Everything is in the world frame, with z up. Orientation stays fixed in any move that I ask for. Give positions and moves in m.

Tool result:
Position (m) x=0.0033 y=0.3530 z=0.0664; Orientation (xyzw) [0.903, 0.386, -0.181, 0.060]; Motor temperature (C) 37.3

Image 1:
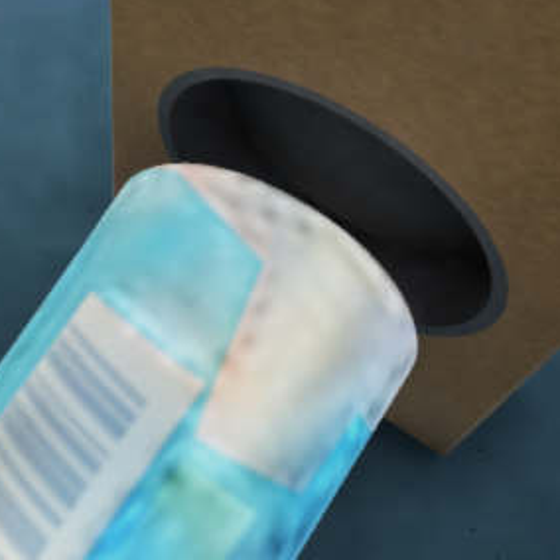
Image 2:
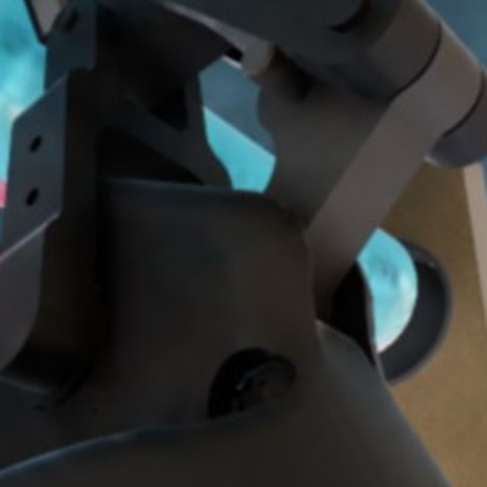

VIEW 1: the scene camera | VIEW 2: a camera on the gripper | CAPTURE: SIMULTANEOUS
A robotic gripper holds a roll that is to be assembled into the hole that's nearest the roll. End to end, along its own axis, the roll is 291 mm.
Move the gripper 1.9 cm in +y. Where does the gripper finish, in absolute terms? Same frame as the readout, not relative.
x=0.0033 y=0.3720 z=0.0664
